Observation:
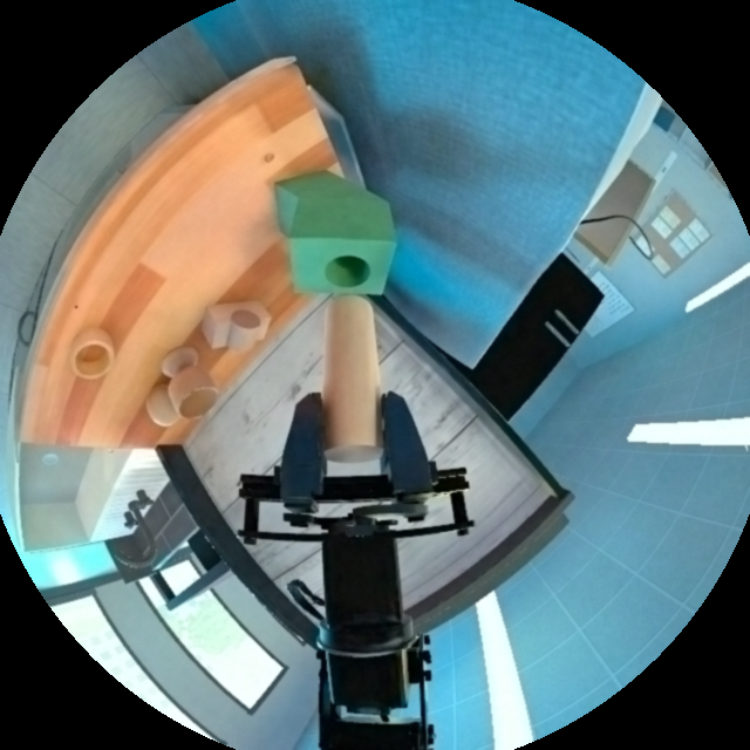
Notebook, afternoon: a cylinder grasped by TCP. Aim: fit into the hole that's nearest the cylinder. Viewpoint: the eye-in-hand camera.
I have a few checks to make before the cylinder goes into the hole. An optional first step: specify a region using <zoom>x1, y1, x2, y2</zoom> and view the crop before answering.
<zoom>160, 220, 520, 580</zoom>
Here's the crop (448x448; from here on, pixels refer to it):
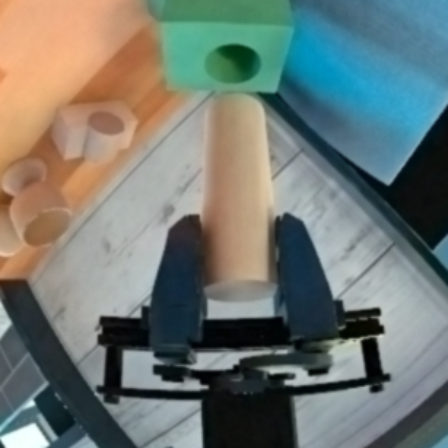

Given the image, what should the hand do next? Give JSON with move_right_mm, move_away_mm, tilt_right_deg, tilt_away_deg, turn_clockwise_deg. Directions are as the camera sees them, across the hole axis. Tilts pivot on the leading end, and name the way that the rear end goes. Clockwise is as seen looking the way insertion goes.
{"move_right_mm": -0.6, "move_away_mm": -8.2, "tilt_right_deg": 0, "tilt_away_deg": 9, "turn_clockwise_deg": 0}

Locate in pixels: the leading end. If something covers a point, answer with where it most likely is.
[234, 115]

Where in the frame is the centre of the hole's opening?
[232, 65]

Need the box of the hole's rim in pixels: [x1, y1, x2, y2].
[204, 44, 261, 83]

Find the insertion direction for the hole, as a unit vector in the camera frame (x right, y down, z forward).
[-0.07, -0.92, 0.39]

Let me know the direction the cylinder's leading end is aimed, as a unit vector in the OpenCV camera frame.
[-0.08, -0.84, 0.54]

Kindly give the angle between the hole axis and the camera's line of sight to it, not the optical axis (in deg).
45

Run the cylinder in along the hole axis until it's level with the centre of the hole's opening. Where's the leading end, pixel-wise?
[234, 75]
